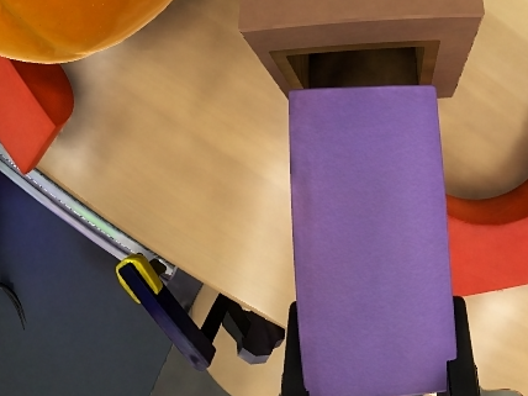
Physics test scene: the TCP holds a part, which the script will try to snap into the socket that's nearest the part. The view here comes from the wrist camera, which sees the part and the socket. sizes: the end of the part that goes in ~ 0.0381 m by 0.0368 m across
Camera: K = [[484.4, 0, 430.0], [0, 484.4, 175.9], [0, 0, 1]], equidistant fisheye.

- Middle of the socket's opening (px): [359, 75]
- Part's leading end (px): [359, 108]
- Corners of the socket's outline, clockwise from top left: [284, 55], [425, 46], [418, 91], [309, 98]
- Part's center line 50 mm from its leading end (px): [371, 289]
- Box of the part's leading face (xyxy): [288, 83, 436, 128]
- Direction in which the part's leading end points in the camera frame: [-0.08, -0.99, 0.15]
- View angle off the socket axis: 70°
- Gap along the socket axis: 12.6 mm
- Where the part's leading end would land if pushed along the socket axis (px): [358, 66]

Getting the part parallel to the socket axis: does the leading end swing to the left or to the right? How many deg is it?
0°

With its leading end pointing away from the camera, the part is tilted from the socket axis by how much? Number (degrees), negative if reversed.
1

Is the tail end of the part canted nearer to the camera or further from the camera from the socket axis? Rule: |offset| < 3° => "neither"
neither

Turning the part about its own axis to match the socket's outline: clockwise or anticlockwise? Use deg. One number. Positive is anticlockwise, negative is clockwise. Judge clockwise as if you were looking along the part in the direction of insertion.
7

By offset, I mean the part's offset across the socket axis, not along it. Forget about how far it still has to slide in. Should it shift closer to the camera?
No

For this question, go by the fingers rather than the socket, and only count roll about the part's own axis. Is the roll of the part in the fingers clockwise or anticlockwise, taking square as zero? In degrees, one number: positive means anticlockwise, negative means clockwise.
-6

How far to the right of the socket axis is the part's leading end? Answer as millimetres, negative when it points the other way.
-0.4
